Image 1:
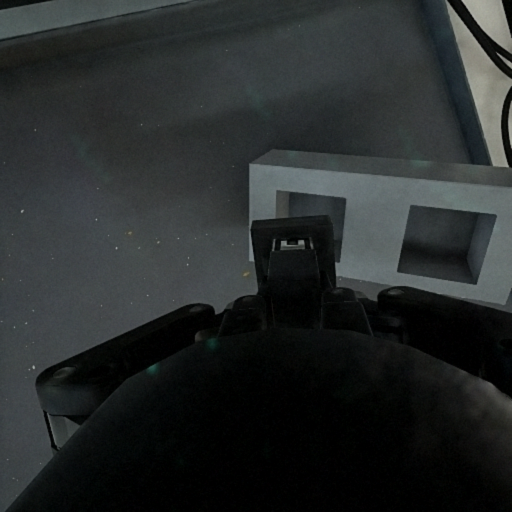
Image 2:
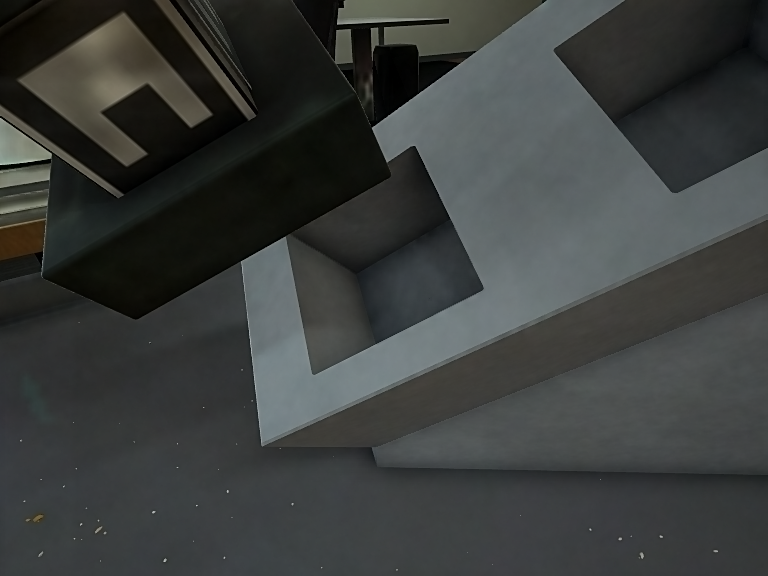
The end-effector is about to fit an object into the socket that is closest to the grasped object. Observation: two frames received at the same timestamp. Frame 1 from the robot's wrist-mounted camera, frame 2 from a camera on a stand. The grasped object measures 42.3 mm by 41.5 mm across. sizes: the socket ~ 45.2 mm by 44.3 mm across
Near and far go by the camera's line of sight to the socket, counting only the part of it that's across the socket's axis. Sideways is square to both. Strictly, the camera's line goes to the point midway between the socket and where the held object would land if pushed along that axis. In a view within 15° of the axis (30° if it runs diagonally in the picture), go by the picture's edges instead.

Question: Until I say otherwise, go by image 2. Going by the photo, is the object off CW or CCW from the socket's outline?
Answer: It's off 8° CCW.
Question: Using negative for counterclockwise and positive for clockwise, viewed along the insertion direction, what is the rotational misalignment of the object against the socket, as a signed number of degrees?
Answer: -8°
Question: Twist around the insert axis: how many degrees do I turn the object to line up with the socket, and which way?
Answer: 8°, clockwise
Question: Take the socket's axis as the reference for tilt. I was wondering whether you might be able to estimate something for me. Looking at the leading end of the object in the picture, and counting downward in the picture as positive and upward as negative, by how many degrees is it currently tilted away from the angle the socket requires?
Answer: +12°
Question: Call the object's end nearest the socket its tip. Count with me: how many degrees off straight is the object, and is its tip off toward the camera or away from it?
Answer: 6 degrees, away from the camera.
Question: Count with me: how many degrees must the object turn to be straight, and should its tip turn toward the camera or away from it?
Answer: 6 degrees, toward the camera.
